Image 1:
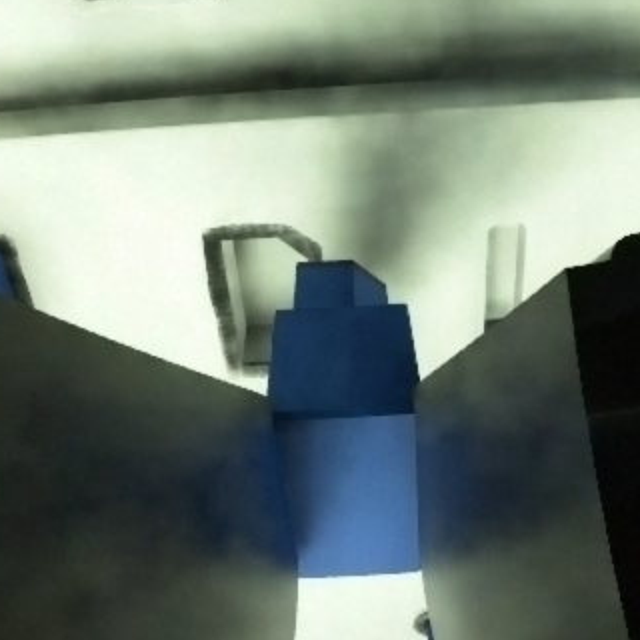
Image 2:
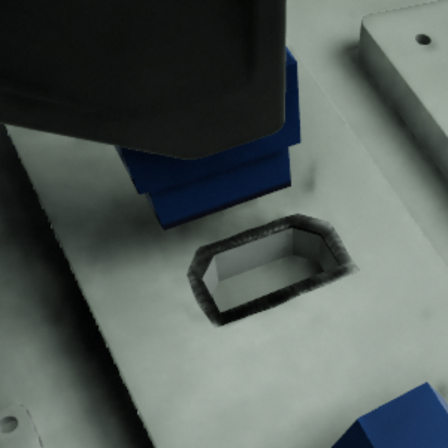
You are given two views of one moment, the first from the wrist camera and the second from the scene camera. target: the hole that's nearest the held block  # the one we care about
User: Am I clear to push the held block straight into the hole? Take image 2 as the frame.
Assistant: Not yet. Tilt the held block's rear end 3° right and 2° away from the camera, pivoting on its leading end. Shift the held block 6 mm right and 7 mm toward the camera. Then push it straight in.

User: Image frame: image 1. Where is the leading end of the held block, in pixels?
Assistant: (345, 333)

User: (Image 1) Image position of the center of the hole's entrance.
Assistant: (271, 305)

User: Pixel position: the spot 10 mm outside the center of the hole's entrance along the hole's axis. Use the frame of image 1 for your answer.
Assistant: (267, 357)

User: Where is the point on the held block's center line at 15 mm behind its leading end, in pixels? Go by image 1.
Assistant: (348, 425)

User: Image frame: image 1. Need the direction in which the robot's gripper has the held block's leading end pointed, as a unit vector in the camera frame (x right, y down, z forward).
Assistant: [-0.07, -0.36, 0.93]

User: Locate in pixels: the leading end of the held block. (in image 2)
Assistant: (216, 183)

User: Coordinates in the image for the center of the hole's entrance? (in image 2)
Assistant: (268, 262)

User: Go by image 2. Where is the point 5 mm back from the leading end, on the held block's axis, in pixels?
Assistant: (211, 161)

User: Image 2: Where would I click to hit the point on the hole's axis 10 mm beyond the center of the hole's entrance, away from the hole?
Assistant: (267, 224)

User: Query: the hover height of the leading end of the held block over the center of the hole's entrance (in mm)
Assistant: 11

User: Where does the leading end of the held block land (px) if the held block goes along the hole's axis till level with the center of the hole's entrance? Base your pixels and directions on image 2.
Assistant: (222, 226)

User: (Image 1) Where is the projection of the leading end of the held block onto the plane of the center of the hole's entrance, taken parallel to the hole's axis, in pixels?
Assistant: (342, 278)
